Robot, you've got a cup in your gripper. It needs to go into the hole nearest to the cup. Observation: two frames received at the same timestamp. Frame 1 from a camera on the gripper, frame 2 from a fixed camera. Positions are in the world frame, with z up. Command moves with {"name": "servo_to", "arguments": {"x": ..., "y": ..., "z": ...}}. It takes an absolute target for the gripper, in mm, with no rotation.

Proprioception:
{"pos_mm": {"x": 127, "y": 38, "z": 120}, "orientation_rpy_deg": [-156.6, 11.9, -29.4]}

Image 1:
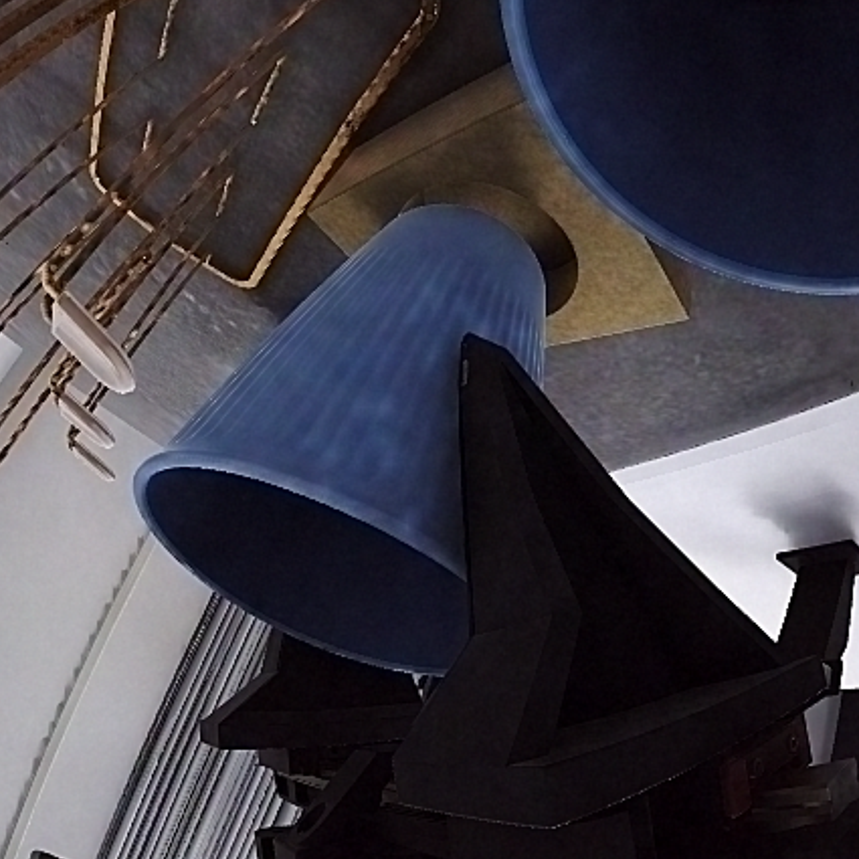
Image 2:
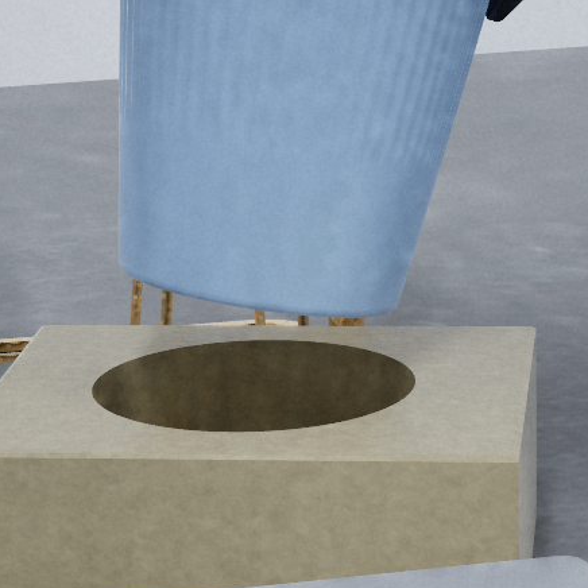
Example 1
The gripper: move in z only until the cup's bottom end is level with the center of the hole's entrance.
{"name": "servo_to", "arguments": {"x": 127, "y": 38, "z": 102}}

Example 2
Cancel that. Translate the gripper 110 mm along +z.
{"name": "servo_to", "arguments": {"x": 127, "y": 38, "z": 230}}
